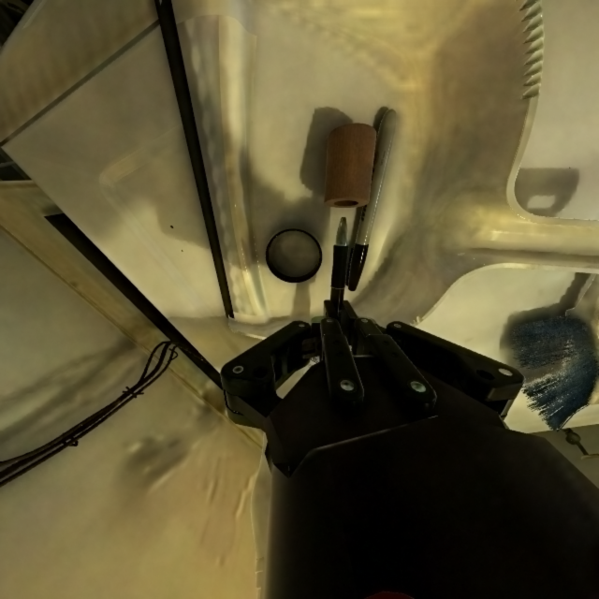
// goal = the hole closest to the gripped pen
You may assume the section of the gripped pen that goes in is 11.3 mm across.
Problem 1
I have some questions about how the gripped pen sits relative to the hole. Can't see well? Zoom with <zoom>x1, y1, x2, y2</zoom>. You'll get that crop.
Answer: <zoom>300, 180, 410, 290</zoom>
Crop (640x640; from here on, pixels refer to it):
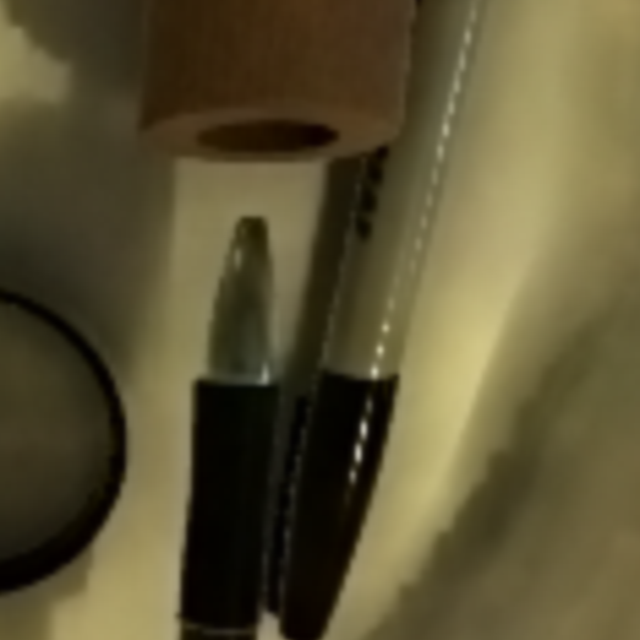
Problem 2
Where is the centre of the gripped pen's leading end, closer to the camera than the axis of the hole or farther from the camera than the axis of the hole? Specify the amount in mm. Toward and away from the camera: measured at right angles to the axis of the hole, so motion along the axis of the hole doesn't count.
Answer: Can't tell exactly from this view: somewhere between 10 mm closer and 2 mm farther. I'd look again from closer, or from another side.
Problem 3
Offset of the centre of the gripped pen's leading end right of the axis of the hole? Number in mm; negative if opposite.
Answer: -1
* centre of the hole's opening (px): [266, 137]
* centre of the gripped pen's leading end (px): [252, 216]
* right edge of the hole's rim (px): [340, 136]
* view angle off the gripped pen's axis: 89°
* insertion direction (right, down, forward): [0.03, -0.97, -0.25]
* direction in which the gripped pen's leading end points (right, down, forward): [0.00, -0.93, -0.37]
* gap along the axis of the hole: 9 mm
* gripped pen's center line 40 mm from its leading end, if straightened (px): [225, 546]
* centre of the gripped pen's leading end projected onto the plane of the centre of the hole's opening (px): [258, 133]
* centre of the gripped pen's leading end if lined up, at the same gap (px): [259, 219]
